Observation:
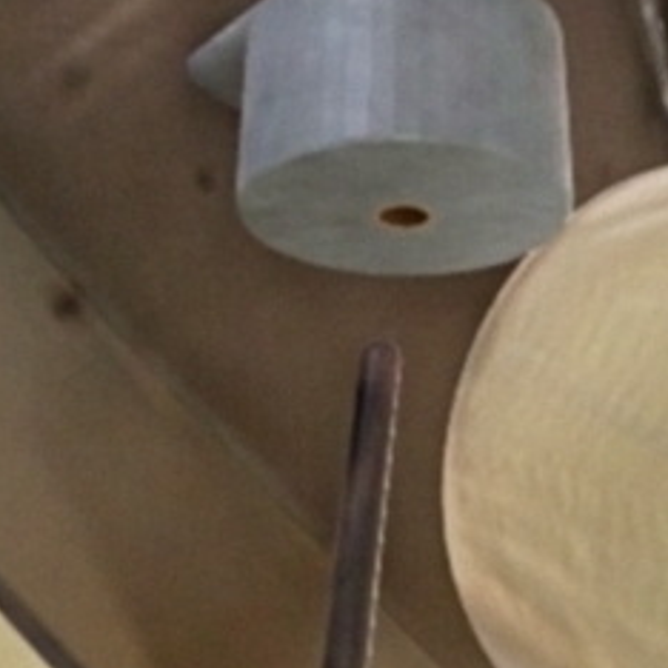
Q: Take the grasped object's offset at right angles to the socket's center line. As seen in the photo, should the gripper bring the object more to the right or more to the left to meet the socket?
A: It should bring it more to the right.

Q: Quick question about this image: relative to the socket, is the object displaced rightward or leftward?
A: It's displaced leftward.

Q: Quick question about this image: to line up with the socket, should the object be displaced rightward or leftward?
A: It should be displaced rightward.

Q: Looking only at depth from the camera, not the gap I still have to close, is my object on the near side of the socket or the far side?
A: It's on the far side.

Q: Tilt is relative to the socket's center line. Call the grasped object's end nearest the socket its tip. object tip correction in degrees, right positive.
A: -5

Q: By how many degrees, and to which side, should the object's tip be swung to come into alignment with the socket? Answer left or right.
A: 5 degrees, left

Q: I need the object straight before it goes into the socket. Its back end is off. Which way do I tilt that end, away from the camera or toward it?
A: Toward the camera.
